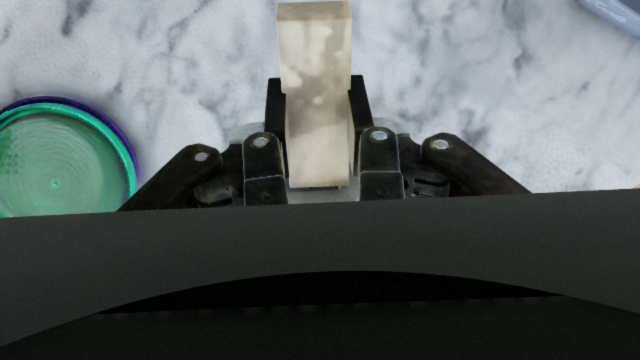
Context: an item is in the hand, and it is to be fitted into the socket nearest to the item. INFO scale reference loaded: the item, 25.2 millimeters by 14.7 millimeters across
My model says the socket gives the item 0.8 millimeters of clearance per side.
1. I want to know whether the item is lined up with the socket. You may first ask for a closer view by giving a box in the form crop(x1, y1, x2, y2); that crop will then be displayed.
crop(180, 0, 440, 260)
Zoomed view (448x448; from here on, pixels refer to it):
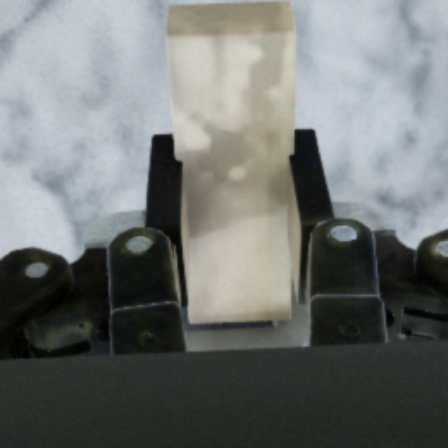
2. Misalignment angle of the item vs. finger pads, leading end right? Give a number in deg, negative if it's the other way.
0
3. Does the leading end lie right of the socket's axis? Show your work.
Leading end at [239, 303], socket at [223, 306]
Gap along the axis ≈ 1.2 mm
Pushed straight in, it lands at [239, 306]
Its miss has a component of 15.8 px right
Scale that way ≈ 3.92 px/mm
Offset = 15.8 / 3.92 = 4.0 mm
So: Yes
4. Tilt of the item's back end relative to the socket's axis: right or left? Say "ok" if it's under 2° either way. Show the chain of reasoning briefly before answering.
Leading end at [239, 303]
50 mm back along its center line: [233, 130]
If it were straight, that would be at [234, 140]
The difference has a component of 0.2 px left
At about 4.66 px/mm, that's 0.2 / 4.66 = 0.0 mm
Its back end leans asin(0.0 / 50) = 0° that way
So: ok
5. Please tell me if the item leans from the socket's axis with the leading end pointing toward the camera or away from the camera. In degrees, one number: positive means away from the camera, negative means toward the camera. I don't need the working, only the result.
-4
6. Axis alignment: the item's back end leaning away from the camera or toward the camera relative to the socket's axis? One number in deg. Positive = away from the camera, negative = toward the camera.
4
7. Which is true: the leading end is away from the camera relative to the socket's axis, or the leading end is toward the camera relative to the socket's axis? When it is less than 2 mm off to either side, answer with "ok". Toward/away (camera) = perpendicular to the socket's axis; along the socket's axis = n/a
ok
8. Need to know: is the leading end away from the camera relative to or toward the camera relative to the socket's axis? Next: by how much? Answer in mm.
Toward, 0.4 mm
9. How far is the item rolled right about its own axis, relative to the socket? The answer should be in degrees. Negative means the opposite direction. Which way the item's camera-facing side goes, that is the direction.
-2
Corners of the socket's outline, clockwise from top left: [170, 286], [272, 280], [278, 326], [171, 332]
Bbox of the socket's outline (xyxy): [170, 280, 278, 332]
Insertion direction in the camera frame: [0.02, 0.69, 0.72]
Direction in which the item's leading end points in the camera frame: [0.02, 0.74, 0.67]
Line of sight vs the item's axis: 48°
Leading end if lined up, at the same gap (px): [223, 302]
